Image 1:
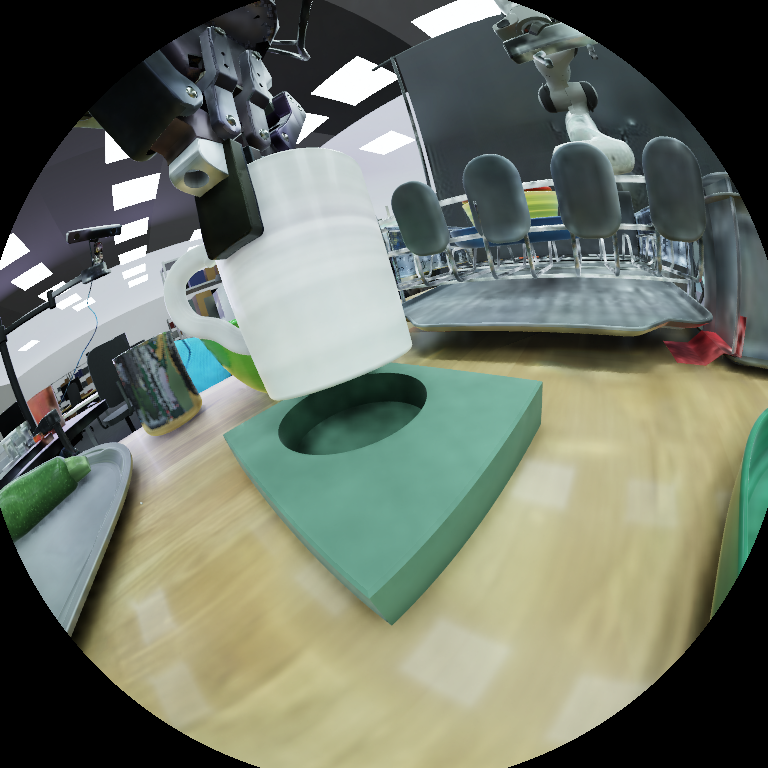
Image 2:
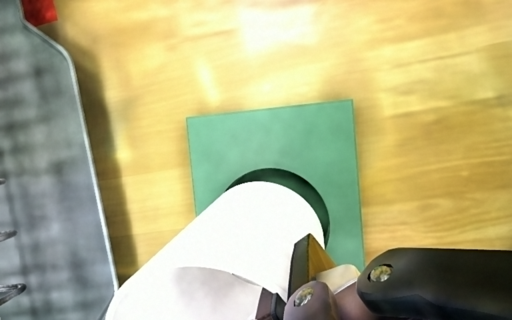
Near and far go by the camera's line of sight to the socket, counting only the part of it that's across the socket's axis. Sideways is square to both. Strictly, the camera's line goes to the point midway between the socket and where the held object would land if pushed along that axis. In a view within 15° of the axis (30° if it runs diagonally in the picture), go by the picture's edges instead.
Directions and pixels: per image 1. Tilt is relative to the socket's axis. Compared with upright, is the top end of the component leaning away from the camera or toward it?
away

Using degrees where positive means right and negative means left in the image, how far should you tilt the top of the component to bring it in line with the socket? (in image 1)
3.0°

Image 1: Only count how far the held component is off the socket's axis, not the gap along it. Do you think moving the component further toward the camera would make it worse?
No

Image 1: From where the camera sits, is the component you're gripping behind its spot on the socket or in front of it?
Behind

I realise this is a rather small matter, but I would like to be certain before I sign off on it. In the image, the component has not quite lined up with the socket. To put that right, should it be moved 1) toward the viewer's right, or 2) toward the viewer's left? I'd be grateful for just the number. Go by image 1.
2

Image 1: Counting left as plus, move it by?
0.9 mm
